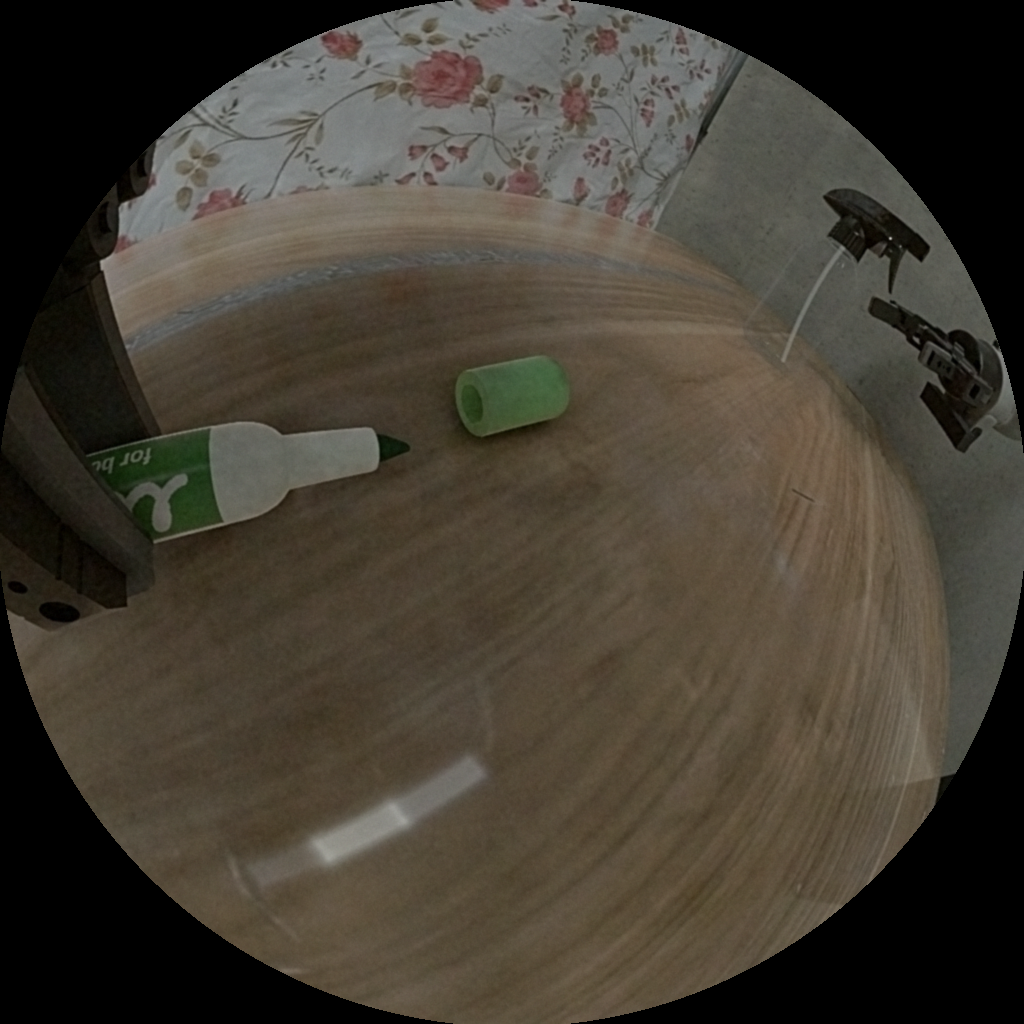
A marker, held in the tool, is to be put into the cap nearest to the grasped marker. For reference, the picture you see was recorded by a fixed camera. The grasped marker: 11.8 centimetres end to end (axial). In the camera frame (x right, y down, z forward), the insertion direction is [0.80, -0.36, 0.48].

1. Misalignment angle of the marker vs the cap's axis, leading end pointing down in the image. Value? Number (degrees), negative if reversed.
10.5

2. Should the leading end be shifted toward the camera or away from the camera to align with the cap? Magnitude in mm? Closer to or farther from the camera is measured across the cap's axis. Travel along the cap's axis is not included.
away, 7 mm

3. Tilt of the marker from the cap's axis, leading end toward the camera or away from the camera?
away
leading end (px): (408, 446)
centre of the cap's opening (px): (471, 404)
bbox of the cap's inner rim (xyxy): [461, 383, 483, 423]
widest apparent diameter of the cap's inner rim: 41 px
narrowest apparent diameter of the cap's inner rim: 20 px
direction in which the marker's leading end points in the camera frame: [0.78, -0.20, 0.60]

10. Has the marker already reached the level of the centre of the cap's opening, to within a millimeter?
no
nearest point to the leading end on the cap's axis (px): (391, 426)
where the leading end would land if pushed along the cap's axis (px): (493, 420)
